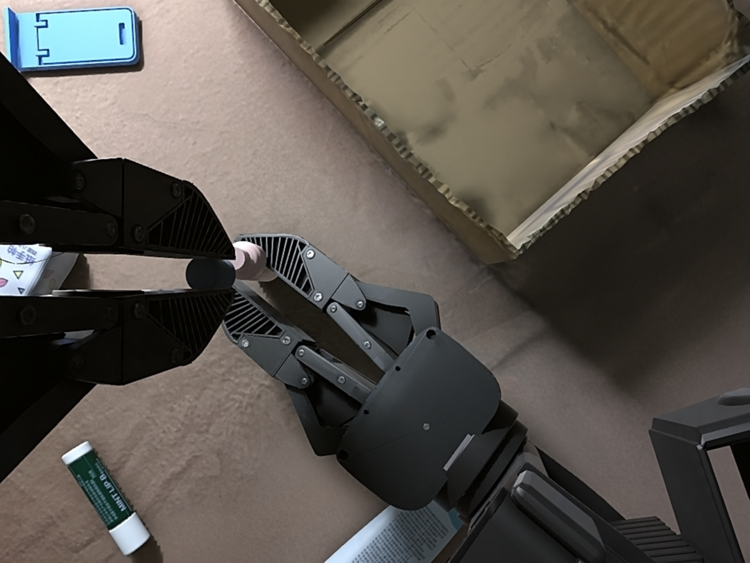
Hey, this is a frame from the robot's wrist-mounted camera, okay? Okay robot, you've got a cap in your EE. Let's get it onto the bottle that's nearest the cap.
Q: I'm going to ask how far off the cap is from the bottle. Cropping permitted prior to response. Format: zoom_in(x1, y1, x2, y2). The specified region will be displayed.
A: zoom_in(180, 210, 280, 310)
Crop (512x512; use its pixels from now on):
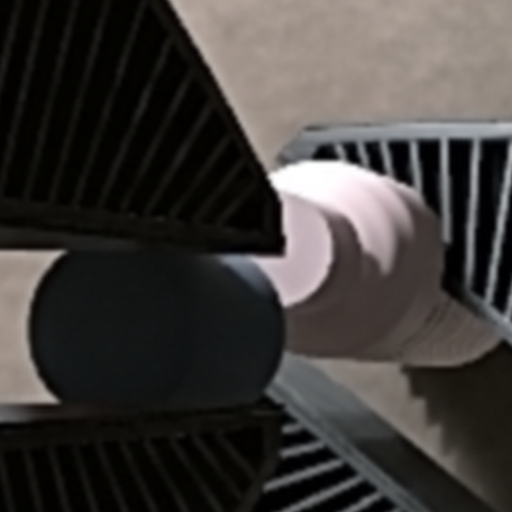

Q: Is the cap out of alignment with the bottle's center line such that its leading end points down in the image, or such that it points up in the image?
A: Up

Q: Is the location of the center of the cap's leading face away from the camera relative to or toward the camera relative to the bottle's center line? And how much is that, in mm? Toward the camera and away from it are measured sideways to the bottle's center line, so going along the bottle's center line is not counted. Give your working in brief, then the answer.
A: Leading end at (212, 332), bottle at (273, 249)
Gap along the axis ≈ 27.2 mm
Pushed straight on, it lands at (305, 340)
Its miss has a component of 45.0 px toward the camera
Scale that way ≈ 10.31 px/mm
Offset = 45.0 / 10.31 = 4.4 mm
Answer: Toward, 4.4 mm

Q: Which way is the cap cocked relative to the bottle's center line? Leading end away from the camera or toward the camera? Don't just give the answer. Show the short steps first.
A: If it were straight, the cap would be seen about 18° from end-on
It's seen about 33° from end-on
Its back end leans 33 - 18 = 15° away from the camera, so its leading end points toward the camera
Answer: Toward

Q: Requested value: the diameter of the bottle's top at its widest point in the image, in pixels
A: 119 px

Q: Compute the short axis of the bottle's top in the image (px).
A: 116 px

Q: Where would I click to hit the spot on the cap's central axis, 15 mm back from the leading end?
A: (104, 328)

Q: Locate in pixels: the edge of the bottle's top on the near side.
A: (332, 257)

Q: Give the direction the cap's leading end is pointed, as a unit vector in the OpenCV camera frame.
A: [0.25, 0.01, 0.97]

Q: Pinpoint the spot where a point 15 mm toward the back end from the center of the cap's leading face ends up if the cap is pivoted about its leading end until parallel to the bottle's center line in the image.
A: (149, 327)
